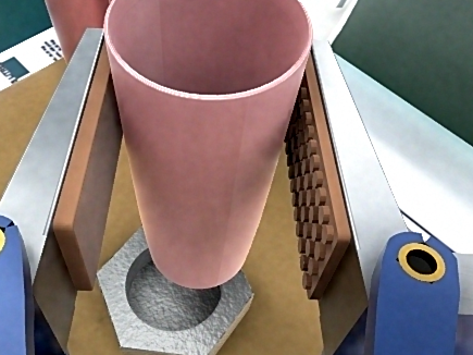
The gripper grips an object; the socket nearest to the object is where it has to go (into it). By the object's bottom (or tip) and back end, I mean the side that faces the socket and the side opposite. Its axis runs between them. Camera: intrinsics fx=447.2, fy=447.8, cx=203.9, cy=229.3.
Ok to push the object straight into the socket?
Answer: Not yet. Move the object 0.98 cm left and 0.85 cm closer to the camera. Then slide it straight in.
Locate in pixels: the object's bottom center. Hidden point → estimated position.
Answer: (198,243)
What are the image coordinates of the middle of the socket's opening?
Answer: (174,283)
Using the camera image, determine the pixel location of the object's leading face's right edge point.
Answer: (247,242)
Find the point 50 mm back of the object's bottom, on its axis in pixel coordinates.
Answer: (202,160)
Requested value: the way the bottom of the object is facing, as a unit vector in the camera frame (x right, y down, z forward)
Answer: [-0.03, 0.47, 0.88]
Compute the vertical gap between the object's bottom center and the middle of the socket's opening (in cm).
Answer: 1.70 cm
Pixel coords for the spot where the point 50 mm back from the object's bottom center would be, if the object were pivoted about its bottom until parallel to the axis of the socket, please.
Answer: (201,158)
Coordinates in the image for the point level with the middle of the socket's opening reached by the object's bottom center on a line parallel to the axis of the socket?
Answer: (198,262)
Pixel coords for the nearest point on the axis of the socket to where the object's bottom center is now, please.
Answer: (172,265)
